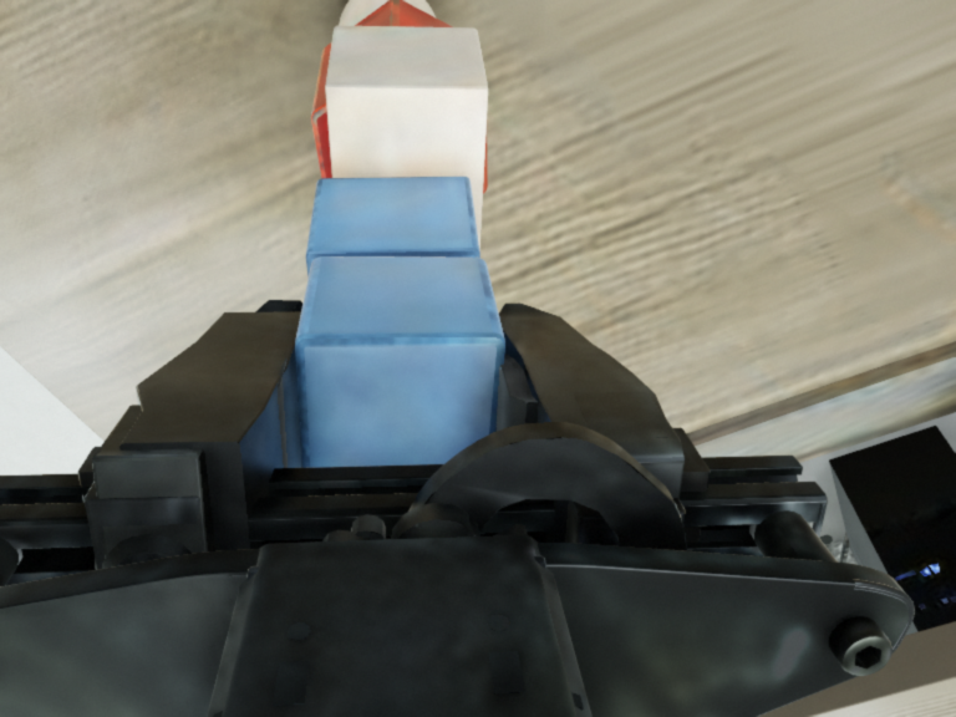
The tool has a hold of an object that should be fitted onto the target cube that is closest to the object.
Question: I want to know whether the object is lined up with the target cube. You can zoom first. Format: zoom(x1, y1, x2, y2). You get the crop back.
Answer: zoom(240, 170, 580, 510)
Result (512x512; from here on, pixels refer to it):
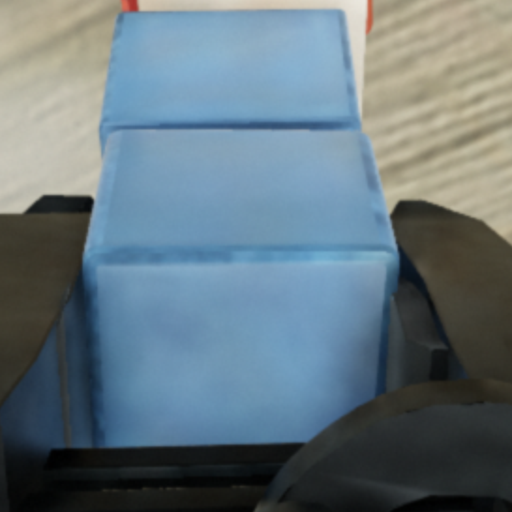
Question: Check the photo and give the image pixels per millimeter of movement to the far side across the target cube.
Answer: 6.6
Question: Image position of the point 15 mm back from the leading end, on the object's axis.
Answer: (240, 315)
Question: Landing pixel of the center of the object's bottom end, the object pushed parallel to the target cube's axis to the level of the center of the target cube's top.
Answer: (239, 223)
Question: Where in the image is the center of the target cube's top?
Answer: (234, 229)
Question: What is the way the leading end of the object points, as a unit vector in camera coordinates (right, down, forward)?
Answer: [-0.09, -0.50, 0.86]
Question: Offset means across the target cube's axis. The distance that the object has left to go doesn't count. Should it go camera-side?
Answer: No.
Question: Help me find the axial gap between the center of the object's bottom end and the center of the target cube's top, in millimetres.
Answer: 4.8
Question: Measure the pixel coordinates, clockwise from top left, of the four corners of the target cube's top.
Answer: (94, 124), (363, 120), (356, 319), (119, 326)
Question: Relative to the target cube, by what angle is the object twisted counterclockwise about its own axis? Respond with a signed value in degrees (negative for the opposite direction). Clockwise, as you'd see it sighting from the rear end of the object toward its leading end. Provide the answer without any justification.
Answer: -3
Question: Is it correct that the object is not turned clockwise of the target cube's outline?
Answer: No
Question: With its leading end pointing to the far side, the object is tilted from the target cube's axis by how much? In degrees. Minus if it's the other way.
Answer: +11
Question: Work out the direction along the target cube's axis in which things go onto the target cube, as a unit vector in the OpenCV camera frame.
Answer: [-0.07, -0.65, 0.76]
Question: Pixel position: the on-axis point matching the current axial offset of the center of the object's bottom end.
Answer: (234, 254)
